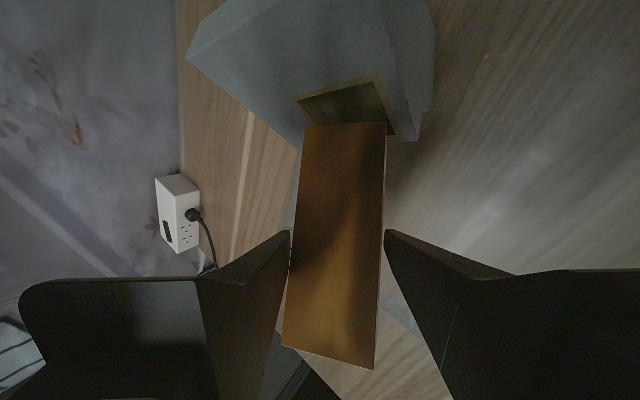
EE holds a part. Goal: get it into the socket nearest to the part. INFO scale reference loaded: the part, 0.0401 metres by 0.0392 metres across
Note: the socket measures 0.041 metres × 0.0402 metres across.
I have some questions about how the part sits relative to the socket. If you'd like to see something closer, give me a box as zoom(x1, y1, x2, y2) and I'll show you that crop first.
zoom(190, 0, 550, 360)
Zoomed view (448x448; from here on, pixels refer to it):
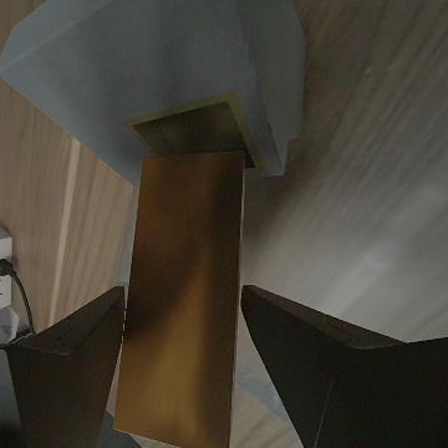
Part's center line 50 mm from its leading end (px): (190, 284)
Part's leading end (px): (198, 175)
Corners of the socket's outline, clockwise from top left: (131, 125), (227, 100), (255, 167), (177, 176)

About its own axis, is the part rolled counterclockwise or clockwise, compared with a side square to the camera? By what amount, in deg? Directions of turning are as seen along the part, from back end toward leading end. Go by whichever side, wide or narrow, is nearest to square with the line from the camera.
Counterclockwise, 11.3°
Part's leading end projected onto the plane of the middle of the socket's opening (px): (201, 160)

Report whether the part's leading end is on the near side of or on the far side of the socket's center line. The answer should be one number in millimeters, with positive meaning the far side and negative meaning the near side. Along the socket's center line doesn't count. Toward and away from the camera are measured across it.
8.9

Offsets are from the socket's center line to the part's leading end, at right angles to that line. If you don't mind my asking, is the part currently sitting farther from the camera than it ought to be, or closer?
farther
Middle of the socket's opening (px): (196, 147)

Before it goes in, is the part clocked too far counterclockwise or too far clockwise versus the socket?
clockwise

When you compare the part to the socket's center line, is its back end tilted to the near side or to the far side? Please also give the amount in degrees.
Far side, 4.7°

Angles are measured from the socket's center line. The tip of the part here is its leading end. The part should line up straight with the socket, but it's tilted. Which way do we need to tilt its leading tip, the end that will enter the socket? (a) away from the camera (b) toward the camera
a
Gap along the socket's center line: 7.7 mm

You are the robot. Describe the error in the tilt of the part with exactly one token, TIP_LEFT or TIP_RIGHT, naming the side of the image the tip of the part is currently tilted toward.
TIP_LEFT

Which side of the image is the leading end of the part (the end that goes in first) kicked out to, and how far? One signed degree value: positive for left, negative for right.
7.2°
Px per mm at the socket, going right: 2.3

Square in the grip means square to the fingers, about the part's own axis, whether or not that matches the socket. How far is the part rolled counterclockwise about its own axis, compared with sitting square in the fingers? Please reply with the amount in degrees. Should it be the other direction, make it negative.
19.3
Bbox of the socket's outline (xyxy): [131, 100, 255, 176]
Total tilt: 8.6°
